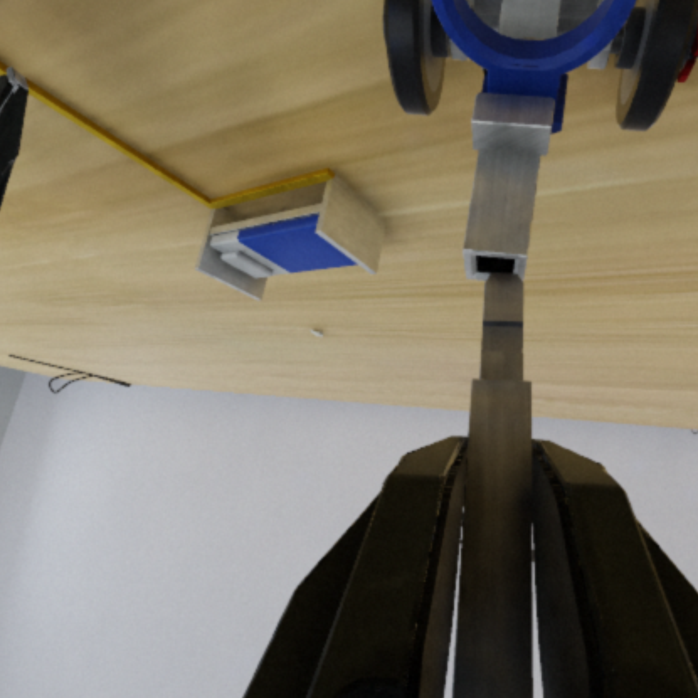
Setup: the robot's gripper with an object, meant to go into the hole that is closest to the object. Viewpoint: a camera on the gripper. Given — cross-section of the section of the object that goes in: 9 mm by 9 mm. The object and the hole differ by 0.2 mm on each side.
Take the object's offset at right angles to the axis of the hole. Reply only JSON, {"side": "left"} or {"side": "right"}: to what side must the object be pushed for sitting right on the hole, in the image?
{"side": "left"}
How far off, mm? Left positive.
-2.7 mm
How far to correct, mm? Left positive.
2.7 mm
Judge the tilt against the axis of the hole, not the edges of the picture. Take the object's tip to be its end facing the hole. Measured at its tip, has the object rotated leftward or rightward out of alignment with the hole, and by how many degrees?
Leftward, 5°
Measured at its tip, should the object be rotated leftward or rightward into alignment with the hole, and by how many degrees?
Rightward, 5°
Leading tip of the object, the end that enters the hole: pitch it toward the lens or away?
Toward the lens
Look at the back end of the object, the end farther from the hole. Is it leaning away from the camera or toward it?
Toward it
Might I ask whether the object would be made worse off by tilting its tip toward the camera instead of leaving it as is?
No
